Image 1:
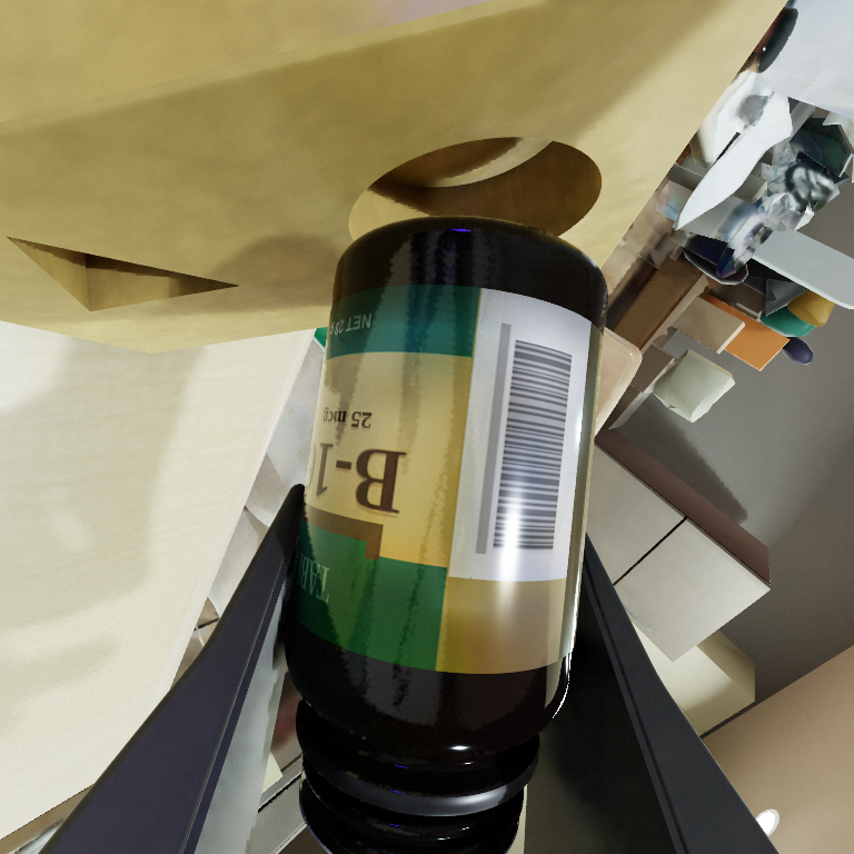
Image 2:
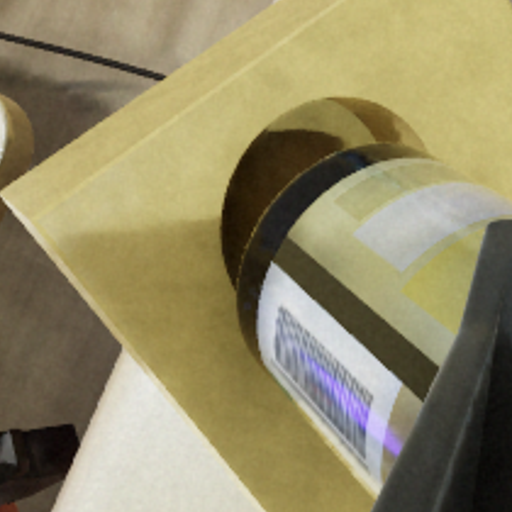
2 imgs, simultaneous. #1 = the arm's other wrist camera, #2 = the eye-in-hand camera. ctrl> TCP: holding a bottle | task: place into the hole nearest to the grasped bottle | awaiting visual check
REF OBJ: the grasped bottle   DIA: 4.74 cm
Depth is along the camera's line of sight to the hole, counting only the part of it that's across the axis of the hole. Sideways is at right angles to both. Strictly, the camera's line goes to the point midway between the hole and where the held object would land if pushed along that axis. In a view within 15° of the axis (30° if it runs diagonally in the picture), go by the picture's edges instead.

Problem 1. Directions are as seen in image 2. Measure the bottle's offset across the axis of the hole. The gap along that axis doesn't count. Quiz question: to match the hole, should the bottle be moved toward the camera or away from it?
Away from it

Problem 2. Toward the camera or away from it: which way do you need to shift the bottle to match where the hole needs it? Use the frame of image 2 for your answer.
Away

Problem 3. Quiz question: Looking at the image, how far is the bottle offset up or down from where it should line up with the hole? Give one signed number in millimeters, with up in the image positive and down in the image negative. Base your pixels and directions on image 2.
-6.5 mm

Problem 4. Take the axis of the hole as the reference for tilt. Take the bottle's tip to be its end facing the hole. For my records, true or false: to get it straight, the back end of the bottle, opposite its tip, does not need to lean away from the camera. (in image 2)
True

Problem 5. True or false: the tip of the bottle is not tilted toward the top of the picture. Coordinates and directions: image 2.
False
